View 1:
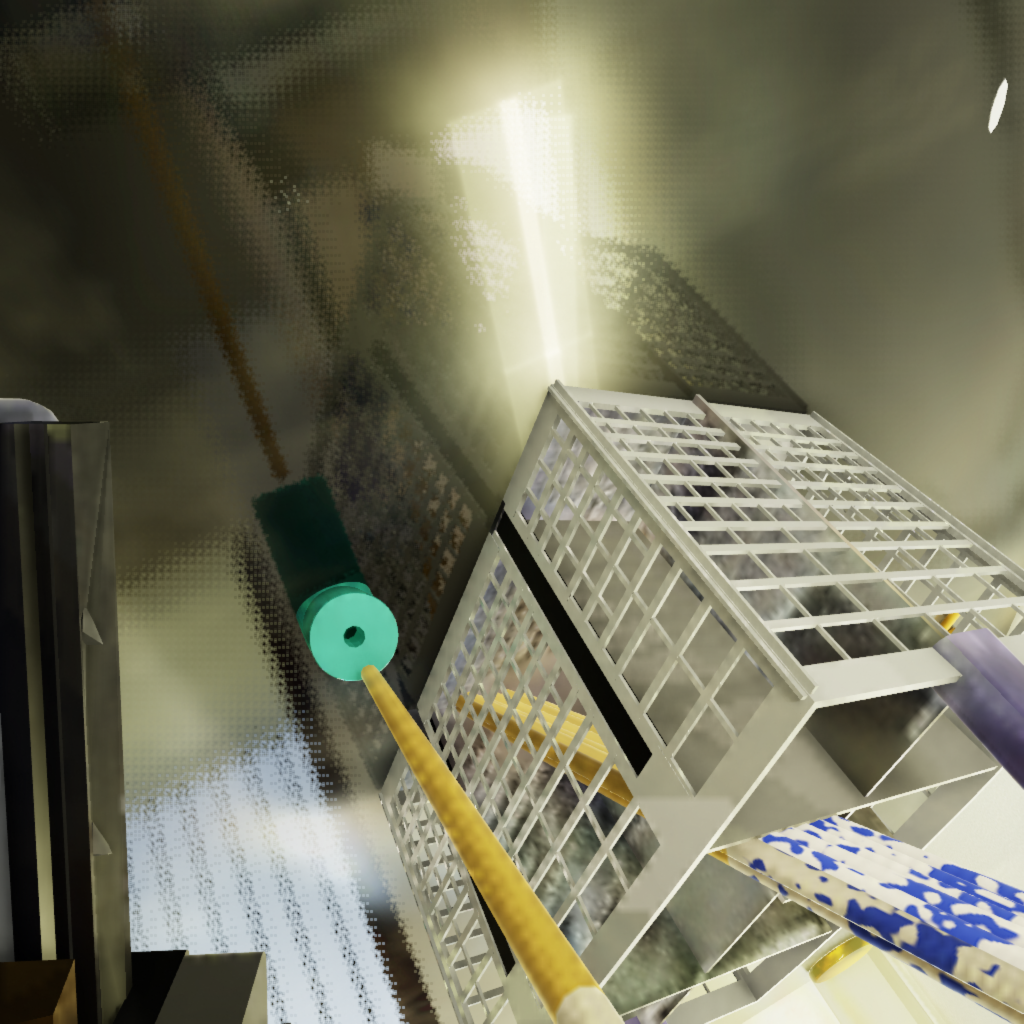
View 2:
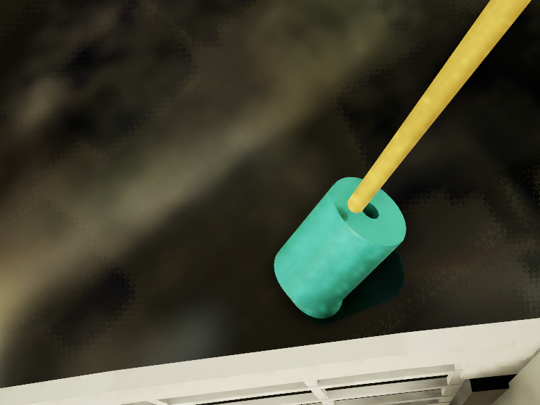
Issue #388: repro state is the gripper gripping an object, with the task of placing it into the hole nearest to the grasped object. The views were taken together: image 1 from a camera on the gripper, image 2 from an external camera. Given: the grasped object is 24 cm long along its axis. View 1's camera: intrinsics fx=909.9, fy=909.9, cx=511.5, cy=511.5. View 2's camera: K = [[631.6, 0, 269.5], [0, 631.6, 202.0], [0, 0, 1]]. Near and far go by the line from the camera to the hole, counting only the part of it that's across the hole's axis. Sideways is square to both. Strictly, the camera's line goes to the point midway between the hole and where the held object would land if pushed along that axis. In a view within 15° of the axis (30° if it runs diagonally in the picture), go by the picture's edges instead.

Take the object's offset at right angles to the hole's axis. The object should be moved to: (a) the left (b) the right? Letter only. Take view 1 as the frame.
a
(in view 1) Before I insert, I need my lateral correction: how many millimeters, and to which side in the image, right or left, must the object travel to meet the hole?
3.6 mm, left
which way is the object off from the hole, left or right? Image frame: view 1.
right
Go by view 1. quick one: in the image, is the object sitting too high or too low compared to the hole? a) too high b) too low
b
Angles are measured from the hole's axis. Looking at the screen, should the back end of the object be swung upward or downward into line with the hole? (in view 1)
upward
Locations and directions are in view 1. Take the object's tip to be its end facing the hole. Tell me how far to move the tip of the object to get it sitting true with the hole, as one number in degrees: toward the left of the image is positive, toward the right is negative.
-4°
